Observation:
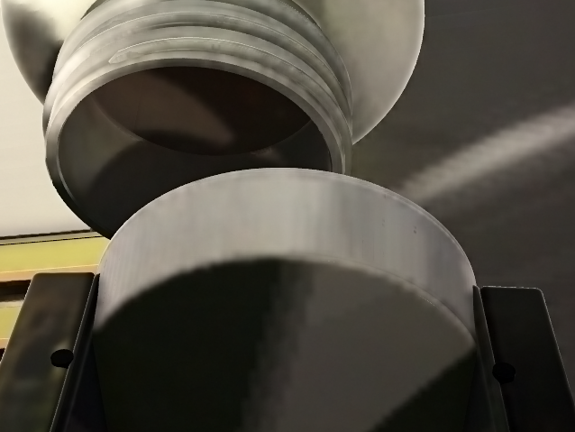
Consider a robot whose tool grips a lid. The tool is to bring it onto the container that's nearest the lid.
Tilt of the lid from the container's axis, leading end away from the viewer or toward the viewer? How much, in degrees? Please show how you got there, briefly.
Leading end at x=285, y=305
10 mm back along its center line: x=282, y=384
If it were straight, that would be at x=282, y=388
The difference has a component of 3.7 px toward the viewer
At about 5.67 px/mm, that's 3.7 / 5.67 = 0.7 mm
Its tail end leans asin(0.7 / 10) = 4° that way, so its leading end points away from the viewer
Answer: 4 degrees away

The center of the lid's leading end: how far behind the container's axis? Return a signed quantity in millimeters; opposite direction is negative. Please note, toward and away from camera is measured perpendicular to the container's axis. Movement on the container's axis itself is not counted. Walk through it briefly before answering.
Leading end at x=285, y=305, container at x=193, y=169
Gap along the axis ≈ 17.8 mm
Pushed straight on, it lands at x=290, y=182
Its miss has a component of 5.0 px away from the viewer
Scale that way ≈ 5.89 px/mm
Offset = 5.0 / 5.89 = 0.8 mm
Answer: 0.8

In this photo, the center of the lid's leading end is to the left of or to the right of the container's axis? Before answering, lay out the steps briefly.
Leading end at x=285, y=305, container at x=193, y=169
Gap along the axis ≈ 17.8 mm
Pushed straight on, it lands at x=290, y=182
Its miss has a component of 97.3 px to the right
Scale that way ≈ 8.6 px/mm
Offset = 97.3 / 8.6 = 11.3 mm
Answer: right

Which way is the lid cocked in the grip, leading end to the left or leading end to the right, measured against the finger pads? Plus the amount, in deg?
0 degrees

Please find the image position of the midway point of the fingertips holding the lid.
x=285, y=351

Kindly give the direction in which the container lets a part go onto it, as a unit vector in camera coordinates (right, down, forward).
[0.03, -0.69, 0.72]

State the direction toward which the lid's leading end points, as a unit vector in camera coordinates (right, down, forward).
[0.03, -0.64, 0.77]
